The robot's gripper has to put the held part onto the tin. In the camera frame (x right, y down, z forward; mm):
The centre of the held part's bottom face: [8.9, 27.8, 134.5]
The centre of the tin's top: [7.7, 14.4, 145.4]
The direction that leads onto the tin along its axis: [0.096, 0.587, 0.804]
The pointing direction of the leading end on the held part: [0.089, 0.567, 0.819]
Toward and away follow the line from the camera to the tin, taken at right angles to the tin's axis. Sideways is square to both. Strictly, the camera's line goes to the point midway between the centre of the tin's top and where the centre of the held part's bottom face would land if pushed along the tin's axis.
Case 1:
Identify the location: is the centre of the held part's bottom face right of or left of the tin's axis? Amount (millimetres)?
Right, 0.3 mm

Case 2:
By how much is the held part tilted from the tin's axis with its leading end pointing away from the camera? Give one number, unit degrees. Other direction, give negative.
1.5

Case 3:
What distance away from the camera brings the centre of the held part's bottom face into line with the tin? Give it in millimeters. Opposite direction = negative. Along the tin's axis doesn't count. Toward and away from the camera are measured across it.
17.3

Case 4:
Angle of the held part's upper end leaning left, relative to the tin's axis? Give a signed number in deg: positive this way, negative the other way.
-0.3
